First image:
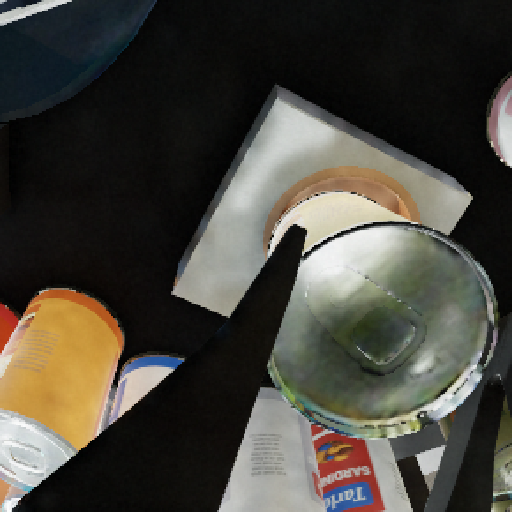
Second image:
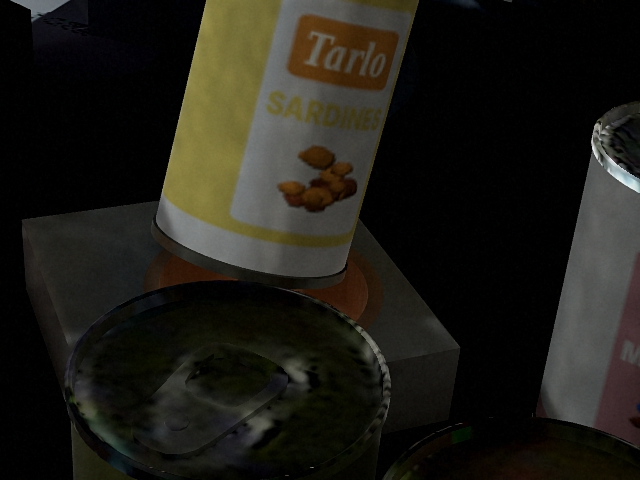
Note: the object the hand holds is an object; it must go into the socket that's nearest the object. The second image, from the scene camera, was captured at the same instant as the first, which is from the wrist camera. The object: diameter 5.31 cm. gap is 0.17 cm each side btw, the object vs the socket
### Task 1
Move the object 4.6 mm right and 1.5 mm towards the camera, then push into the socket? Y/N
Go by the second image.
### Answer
No. Swing the object's tail end 11° left and 16° towards the camera, pivoting on its leading end. Then make that move, and slide it straight in.
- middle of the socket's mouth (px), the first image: (344, 241)
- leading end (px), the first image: (336, 258)
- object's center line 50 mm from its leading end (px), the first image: (358, 293)
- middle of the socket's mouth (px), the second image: (264, 285)
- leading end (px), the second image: (248, 249)
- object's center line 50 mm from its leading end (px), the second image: (295, 68)
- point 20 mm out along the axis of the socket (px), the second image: (267, 222)
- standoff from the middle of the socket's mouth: 10.2 mm
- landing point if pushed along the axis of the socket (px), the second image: (247, 281)
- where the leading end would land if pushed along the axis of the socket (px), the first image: (333, 245)
